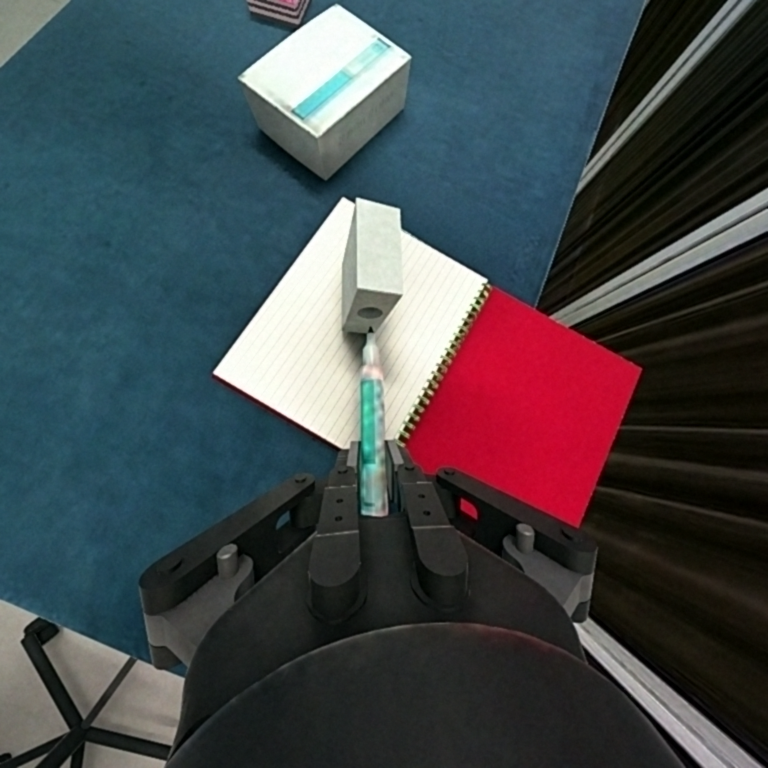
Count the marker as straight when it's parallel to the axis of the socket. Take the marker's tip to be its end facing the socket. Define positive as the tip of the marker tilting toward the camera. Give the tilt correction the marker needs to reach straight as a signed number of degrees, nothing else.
3
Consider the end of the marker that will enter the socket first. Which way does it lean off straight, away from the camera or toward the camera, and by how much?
Away from the camera, 3°
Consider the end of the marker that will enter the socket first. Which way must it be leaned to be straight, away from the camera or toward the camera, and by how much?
Toward the camera, 3°
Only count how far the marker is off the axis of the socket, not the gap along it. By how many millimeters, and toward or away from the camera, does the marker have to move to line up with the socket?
8.1 mm toward the camera.
